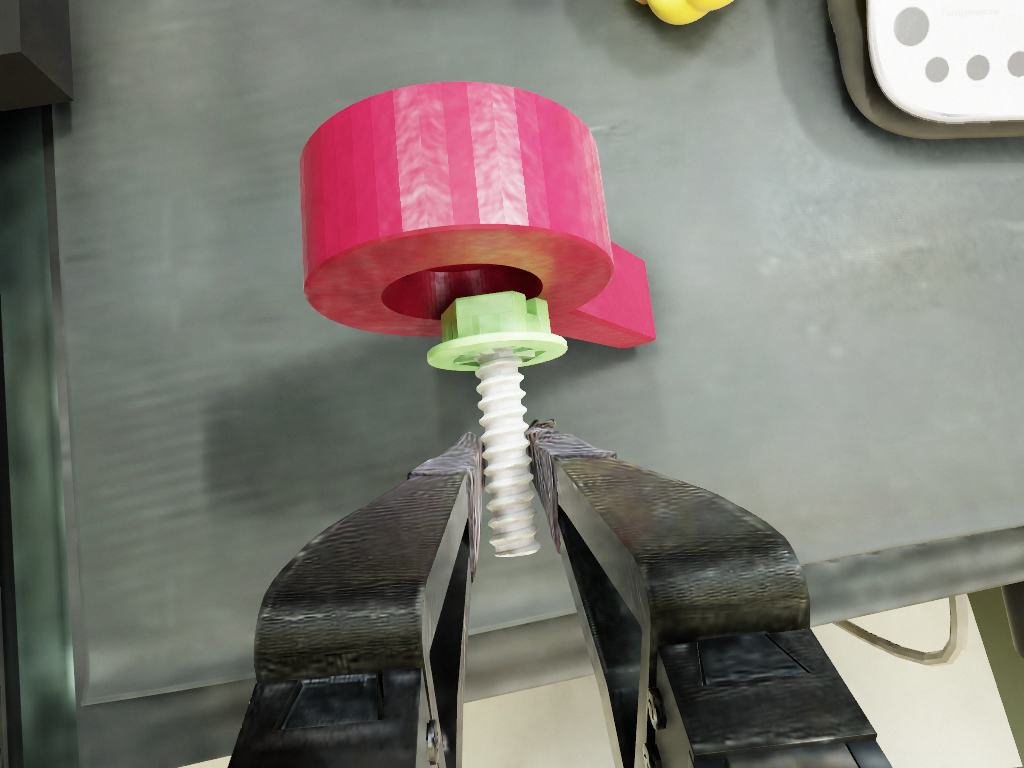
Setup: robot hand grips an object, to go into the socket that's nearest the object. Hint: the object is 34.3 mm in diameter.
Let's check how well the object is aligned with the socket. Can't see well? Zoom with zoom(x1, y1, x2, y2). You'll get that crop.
zoom(320, 160, 790, 630)
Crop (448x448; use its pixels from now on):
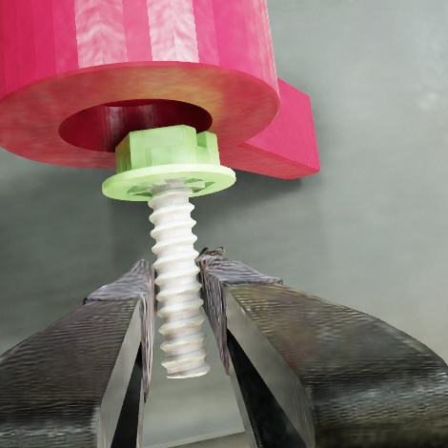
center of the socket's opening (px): x=136, y=129
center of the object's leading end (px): x=165, y=140
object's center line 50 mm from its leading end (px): x=182, y=334

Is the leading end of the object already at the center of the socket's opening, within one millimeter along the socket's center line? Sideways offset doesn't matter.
yes
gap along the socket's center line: 0.6 mm
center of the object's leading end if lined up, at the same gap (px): x=136, y=131
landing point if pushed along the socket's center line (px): x=164, y=138

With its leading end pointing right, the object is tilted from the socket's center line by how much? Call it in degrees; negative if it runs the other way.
0

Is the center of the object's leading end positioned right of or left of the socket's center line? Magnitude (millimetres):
right, 6.9 mm

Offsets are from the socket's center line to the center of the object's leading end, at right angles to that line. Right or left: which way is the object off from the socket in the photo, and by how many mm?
Right, 6.9 mm

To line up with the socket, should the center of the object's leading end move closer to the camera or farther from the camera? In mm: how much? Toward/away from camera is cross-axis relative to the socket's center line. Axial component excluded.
closer, 9.1 mm

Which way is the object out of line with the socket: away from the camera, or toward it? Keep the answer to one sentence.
It is out of line away from the camera.

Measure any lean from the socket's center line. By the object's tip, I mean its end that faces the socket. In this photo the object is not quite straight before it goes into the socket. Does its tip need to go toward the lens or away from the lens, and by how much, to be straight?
Away from the lens, 2°

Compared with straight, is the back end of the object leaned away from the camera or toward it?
Away from the camera
